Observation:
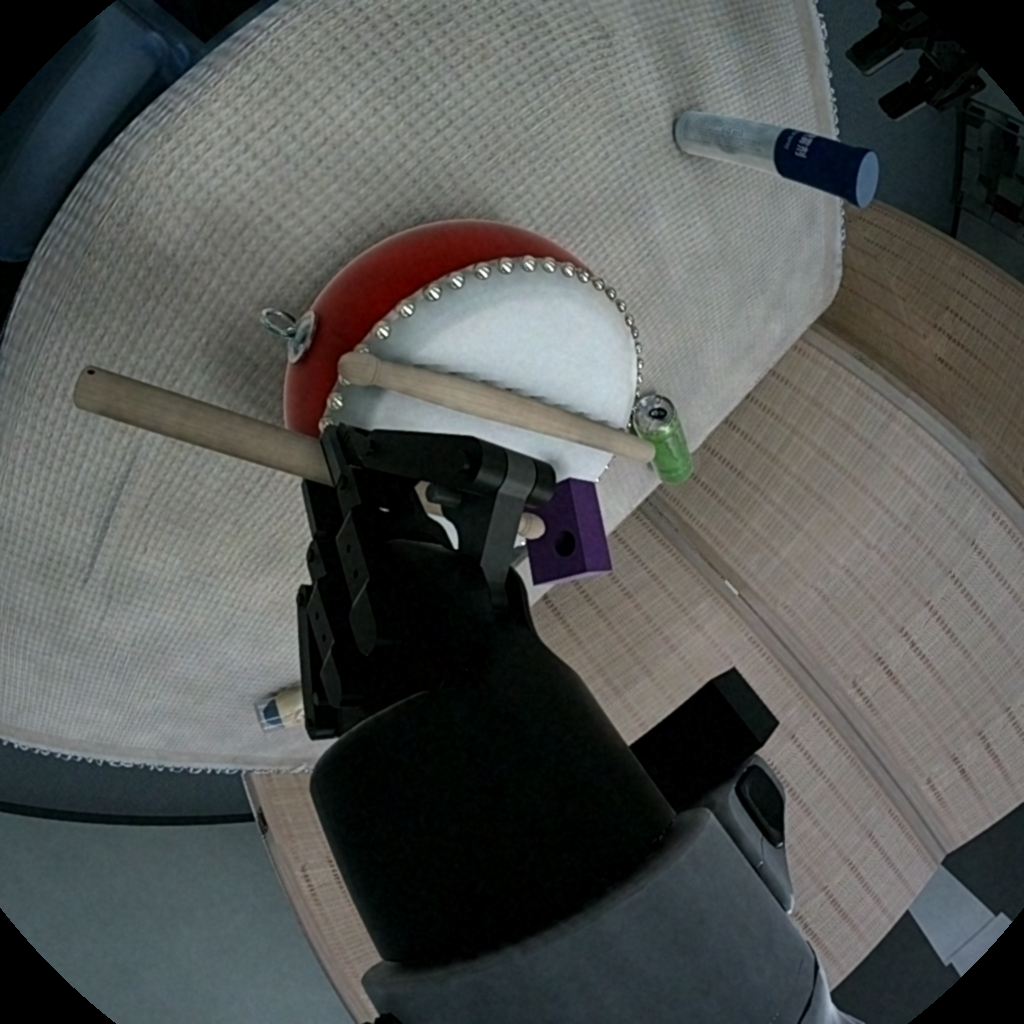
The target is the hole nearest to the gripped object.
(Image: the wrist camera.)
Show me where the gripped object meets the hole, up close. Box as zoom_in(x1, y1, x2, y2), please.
zoom_in(520, 480, 620, 580)
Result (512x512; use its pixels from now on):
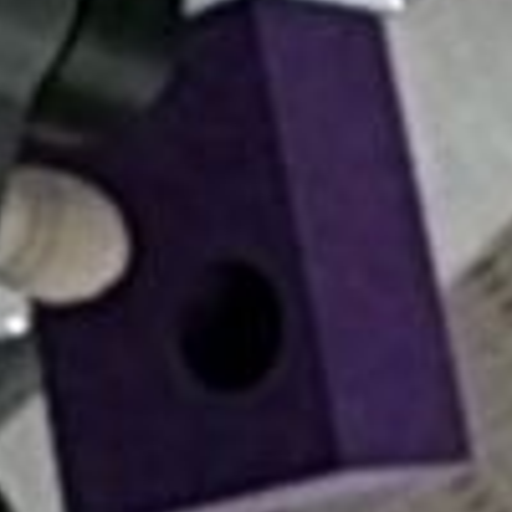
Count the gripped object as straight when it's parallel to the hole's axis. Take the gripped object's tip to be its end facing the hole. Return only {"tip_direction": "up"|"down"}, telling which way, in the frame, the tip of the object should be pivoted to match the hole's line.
{"tip_direction": "up"}
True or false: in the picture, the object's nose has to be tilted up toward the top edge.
True
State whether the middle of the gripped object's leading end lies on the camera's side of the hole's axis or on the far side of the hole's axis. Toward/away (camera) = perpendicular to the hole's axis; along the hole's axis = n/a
far side
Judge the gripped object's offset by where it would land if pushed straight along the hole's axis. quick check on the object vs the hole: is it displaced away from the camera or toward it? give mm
away from the camera, 1.2 mm
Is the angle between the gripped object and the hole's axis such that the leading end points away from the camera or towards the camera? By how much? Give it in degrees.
5 degrees towards
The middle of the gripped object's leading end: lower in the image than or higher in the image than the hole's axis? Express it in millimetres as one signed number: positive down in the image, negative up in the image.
-7.5
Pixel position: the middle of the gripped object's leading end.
(111, 255)
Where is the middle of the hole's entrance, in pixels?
(228, 325)
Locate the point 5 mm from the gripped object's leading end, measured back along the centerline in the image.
(78, 245)
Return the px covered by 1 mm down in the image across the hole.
8.7
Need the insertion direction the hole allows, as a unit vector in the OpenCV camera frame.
[0.72, 0.06, 0.69]
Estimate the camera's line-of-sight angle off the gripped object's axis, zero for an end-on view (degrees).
48
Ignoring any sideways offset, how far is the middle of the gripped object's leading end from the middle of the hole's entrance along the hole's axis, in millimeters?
19.2 mm
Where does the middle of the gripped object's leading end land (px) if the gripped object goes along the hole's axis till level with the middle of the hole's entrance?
(222, 260)
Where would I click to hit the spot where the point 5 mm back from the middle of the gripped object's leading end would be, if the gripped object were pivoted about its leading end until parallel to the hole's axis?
(80, 253)
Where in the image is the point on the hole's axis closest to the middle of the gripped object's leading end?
(117, 324)
